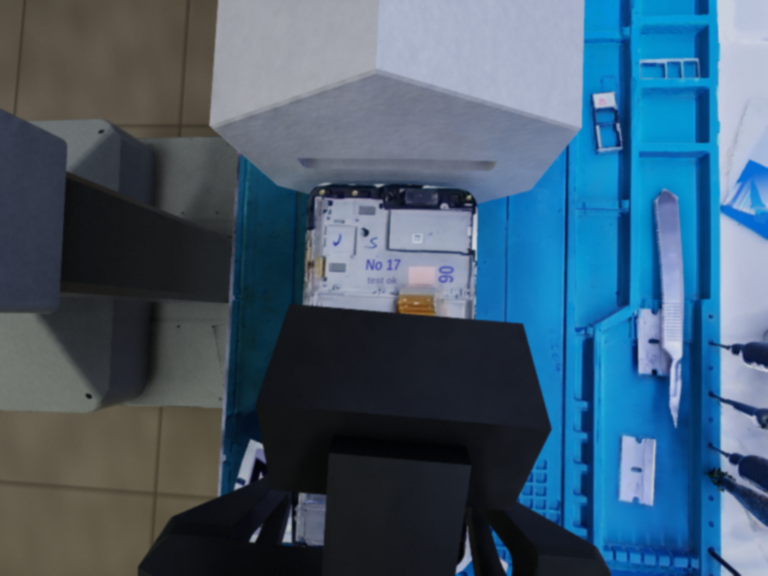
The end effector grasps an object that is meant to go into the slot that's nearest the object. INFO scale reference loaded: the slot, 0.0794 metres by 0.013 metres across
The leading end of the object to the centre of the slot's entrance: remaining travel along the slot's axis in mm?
3.9 mm

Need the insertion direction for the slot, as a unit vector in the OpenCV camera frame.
[0.05, -1.00, 0.06]

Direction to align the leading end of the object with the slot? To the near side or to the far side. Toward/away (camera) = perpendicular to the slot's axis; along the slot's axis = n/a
Near side

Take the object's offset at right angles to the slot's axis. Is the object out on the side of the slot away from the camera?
Yes

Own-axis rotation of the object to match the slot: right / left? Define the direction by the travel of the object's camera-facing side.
Left

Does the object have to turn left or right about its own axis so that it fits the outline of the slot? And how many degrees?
5° left

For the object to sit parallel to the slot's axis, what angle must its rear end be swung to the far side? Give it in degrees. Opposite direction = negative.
0

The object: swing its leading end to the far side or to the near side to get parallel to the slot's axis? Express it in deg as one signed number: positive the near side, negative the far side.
0

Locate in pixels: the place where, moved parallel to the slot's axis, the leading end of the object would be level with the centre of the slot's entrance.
(393, 176)

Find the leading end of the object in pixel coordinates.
(393, 185)

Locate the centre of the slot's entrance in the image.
(395, 164)

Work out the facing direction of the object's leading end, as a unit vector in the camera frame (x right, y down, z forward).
[0.04, -1.00, 0.05]

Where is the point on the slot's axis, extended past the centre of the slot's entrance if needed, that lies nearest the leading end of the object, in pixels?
(395, 173)

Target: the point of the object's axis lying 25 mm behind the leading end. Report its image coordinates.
(390, 241)

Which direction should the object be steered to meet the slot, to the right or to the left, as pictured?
It should be steered to the right.

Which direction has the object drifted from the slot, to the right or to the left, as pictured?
It has drifted to the left.
